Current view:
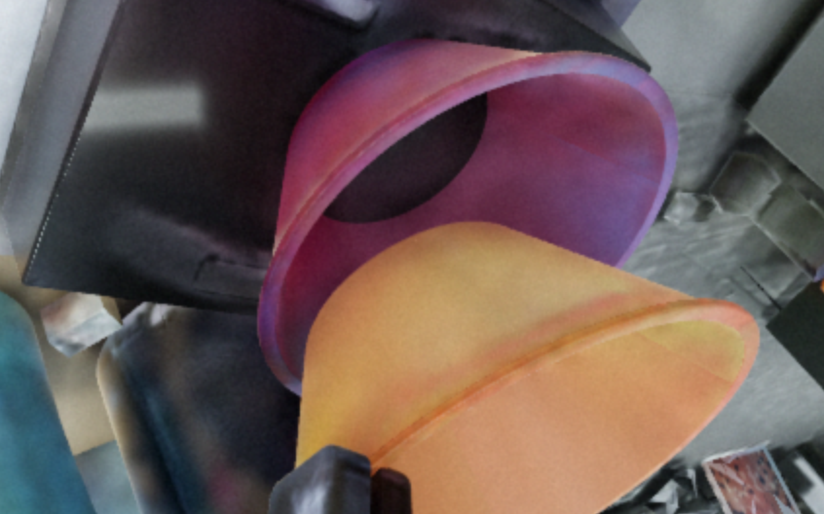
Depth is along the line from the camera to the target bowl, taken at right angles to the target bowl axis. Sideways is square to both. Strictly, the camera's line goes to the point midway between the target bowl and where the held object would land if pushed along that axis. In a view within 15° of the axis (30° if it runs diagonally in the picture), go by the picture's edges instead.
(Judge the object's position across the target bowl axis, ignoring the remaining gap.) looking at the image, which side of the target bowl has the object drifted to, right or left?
left
